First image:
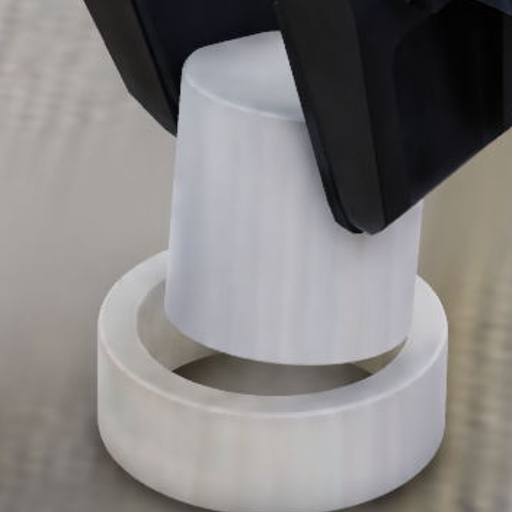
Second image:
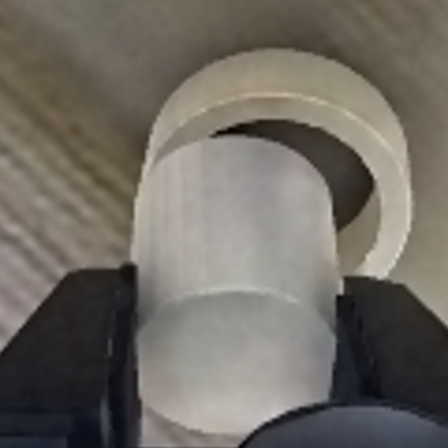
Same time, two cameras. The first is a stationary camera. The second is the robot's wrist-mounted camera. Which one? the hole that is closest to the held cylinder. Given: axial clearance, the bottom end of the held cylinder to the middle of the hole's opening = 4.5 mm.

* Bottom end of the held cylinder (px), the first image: (287, 316)
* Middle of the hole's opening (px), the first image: (272, 319)
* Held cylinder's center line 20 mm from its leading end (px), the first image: (301, 159)
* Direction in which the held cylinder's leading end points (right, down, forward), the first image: [-0.07, 0.92, 0.39]
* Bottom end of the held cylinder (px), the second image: (233, 211)
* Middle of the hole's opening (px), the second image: (273, 214)
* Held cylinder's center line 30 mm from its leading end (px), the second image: (235, 362)
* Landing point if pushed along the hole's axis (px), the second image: (234, 195)
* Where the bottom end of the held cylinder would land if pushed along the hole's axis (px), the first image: (287, 348)
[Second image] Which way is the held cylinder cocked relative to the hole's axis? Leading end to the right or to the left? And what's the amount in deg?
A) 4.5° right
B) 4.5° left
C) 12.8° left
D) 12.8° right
B
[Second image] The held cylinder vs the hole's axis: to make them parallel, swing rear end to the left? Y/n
Yes
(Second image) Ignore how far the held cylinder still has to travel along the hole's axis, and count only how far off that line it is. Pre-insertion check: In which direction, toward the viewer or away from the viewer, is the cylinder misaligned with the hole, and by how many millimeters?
Toward the viewer, 2.9 mm
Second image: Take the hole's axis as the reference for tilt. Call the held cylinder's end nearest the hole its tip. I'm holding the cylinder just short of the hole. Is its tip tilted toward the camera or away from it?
Toward the camera.
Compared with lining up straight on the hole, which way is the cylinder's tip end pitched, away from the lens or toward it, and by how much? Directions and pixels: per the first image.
Toward the lens, 9.1°
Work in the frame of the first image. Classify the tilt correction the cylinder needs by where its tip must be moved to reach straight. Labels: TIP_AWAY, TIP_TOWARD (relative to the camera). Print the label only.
TIP_AWAY
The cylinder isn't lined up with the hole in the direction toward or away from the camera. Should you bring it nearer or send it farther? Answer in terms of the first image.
Farther
